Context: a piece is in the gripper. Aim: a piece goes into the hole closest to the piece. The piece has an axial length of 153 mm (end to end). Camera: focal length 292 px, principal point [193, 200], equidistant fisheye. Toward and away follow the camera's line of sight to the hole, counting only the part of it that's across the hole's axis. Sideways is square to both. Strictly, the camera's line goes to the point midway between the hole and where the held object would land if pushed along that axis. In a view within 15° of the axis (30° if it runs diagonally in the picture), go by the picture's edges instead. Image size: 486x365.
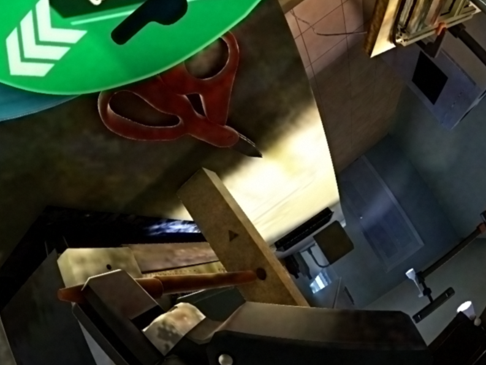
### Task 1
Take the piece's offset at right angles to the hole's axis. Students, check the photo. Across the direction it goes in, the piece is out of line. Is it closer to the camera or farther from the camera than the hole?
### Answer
Farther
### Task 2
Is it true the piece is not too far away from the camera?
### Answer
No
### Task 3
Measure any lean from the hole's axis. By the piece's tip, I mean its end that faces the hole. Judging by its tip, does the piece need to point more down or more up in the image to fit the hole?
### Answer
up
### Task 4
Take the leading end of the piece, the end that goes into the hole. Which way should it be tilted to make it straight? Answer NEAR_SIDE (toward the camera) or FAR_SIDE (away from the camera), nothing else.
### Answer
FAR_SIDE
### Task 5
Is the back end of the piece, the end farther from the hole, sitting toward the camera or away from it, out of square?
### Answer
Away from it
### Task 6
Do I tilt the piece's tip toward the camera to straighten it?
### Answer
No.
